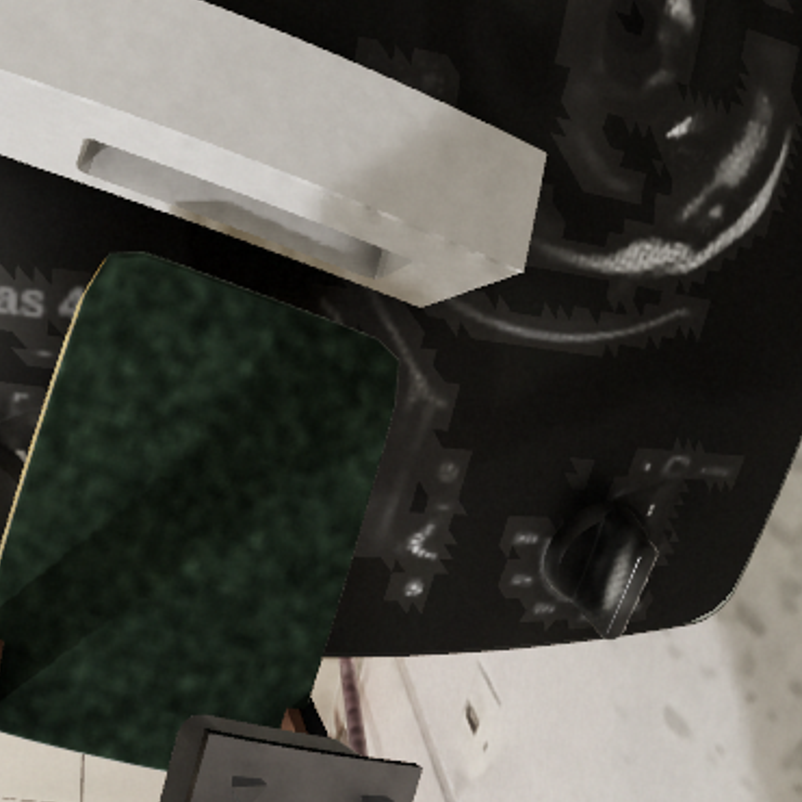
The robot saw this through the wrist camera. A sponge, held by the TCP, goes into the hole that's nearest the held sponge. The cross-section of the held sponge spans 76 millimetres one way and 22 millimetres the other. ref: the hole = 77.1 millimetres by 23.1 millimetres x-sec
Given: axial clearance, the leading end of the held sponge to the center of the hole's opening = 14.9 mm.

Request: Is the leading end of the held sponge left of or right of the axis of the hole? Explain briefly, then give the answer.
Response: Leading end at (253, 299), hole at (241, 213)
Gap along the axis ≈ 14.9 mm
Pushed straight in, it lands at (271, 241)
Its miss has a component of 36.6 px right
Scale that way ≈ 4.35 px/mm
Offset = 36.6 / 4.35 = 8.4 mm
Answer: right
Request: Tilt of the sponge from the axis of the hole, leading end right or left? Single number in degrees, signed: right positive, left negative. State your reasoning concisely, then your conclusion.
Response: Leading end at (253, 299)
50 mm back along its center line: (190, 506)
If it were straight, that would be at (191, 507)
The difference has a component of 1.4 px left
At about 4.44 px/mm, that's 1.4 / 4.44 = 0.3 mm
Its rear end leans asin(0.3 / 50) = 0° that way
Answer: 0
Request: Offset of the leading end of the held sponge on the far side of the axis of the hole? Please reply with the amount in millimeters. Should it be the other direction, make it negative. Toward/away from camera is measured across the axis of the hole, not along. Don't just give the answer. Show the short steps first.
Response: Leading end at (253, 299), hole at (241, 213)
Gap along the axis ≈ 14.9 mm
Pushed straight in, it lands at (271, 241)
Its miss has a component of 18.0 px away from the camera
Scale that way ≈ 1.38 px/mm
Offset = 18.0 / 1.38 = 13.0 mm
Answer: 13.0
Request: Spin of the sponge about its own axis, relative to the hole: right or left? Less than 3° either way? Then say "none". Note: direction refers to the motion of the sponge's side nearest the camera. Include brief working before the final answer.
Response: Across its leading end, its midline runs from (125, 252) to (373, 343)
Matched to the hole, that would run from (125, 253) to (374, 343)
So it's rolled about 1° right
Answer: none
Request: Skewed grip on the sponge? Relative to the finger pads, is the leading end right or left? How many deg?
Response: 0°
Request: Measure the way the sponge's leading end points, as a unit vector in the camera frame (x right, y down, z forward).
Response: [0.28, -0.94, 0.17]
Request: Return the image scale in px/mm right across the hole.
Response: 4.5
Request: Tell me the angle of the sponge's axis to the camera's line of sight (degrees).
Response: 77°
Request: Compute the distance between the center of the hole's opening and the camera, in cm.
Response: 18.9 cm
